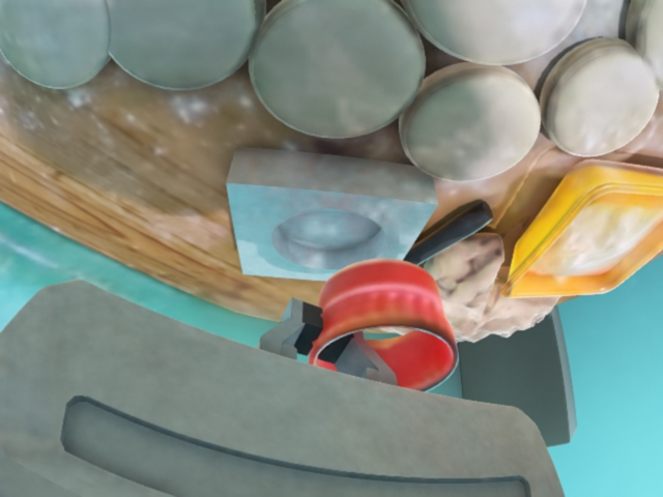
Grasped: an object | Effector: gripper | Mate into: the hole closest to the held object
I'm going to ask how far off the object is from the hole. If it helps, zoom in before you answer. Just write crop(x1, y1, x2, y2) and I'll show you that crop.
crop(180, 70, 580, 470)
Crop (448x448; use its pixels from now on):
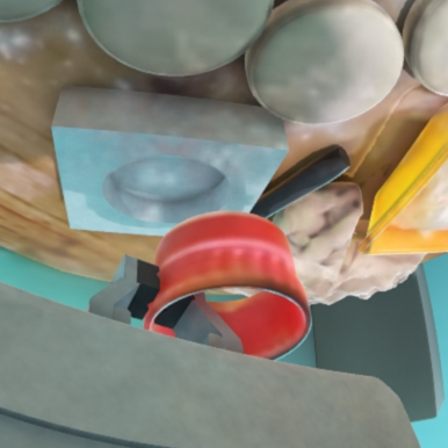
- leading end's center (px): (223, 262)

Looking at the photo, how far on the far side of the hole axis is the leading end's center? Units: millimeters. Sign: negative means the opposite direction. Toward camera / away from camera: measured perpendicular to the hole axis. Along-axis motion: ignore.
-4.7

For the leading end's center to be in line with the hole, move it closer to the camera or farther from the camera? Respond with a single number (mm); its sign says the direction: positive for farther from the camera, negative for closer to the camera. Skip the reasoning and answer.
4.7
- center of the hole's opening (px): (166, 193)
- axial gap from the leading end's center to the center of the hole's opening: 41.9 mm

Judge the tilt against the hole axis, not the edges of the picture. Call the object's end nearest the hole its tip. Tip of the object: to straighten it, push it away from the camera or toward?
Toward
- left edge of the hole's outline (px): (103, 195)
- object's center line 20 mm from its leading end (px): (225, 296)
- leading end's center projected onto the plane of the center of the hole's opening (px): (219, 188)

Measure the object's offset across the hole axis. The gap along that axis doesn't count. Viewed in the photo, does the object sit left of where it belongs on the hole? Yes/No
No

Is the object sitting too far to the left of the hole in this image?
No
